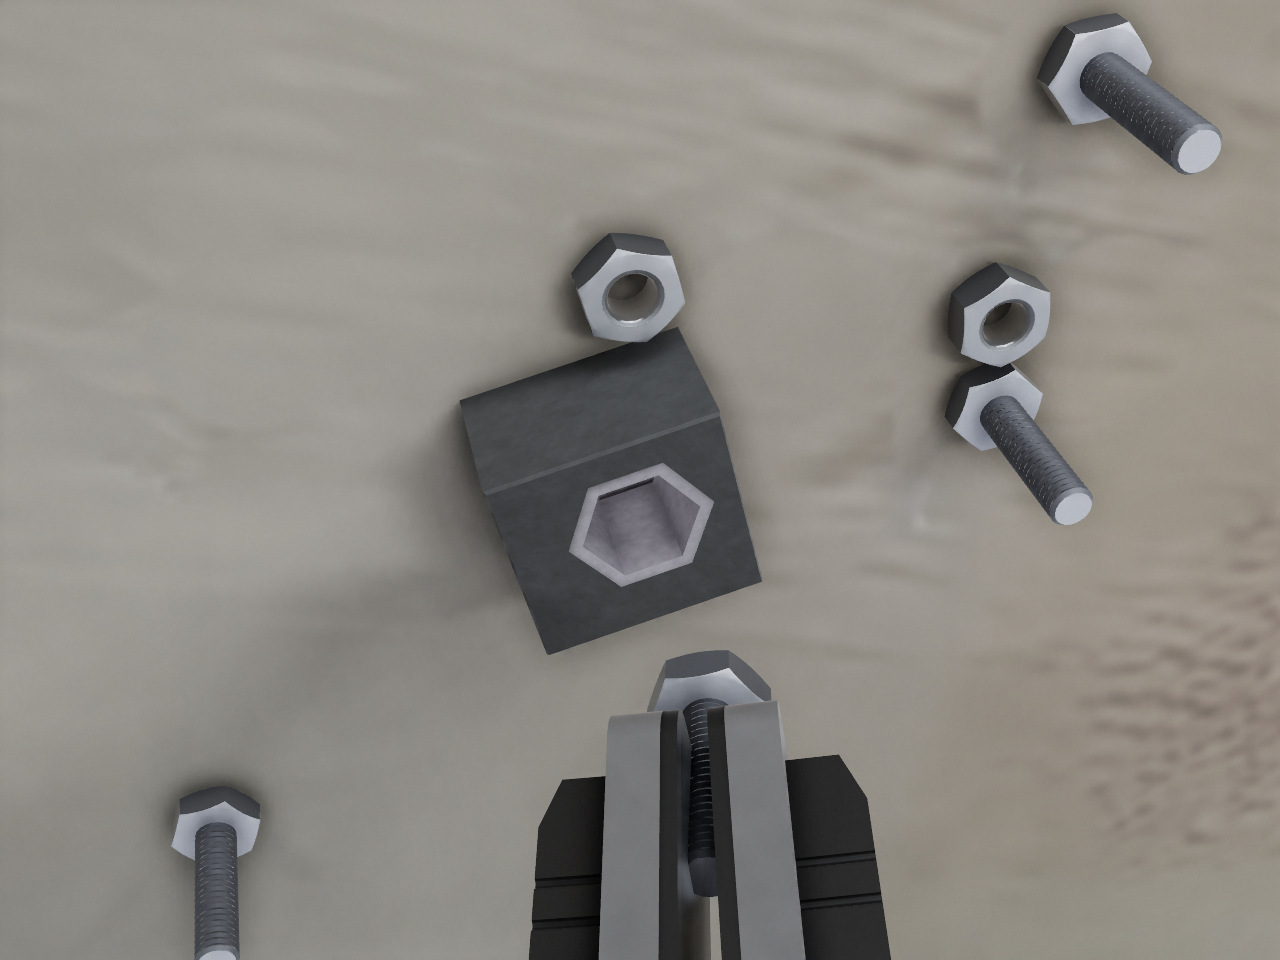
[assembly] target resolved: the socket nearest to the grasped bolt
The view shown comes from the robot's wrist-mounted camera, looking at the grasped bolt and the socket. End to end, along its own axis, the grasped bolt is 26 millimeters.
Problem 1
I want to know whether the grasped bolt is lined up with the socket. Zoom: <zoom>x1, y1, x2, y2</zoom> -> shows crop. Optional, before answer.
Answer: <zoom>400, 300, 1060, 960</zoom>
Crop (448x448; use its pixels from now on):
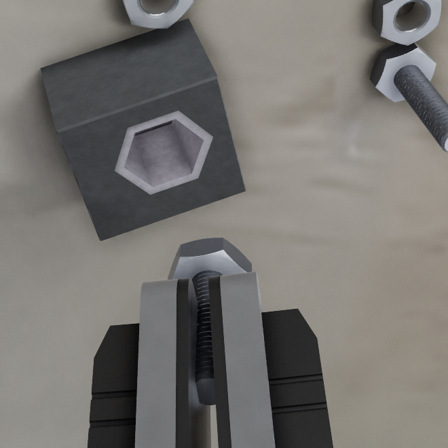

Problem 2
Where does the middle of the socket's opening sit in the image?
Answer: (163, 153)

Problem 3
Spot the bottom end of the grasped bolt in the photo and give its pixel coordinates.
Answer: (209, 268)

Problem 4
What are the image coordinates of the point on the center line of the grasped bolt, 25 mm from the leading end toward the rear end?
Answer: (209, 383)

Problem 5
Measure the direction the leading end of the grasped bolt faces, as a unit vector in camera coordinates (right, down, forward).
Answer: [0.04, -0.50, 0.86]

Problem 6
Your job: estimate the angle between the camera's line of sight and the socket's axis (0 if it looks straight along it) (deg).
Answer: 40.2°

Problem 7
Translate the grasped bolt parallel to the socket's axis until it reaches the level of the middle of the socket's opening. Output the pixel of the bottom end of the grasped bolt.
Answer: (164, 152)

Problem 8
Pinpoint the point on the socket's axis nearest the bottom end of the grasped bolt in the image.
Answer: (208, 269)

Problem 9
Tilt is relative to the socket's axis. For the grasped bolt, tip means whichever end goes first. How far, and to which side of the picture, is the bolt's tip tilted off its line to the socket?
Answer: 13.0° to the right

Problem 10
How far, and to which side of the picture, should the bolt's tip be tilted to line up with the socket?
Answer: 13.0° to the left

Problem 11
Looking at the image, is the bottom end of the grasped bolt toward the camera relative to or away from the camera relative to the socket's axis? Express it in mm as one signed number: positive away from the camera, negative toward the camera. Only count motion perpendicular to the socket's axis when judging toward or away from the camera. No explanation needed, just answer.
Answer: -0.3

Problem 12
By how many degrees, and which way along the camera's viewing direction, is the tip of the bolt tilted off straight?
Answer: 10.6° away from the camera

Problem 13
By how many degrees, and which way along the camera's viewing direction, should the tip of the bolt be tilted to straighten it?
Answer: 10.6° toward the camera

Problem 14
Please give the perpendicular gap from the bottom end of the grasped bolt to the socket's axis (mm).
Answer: 0.4 mm
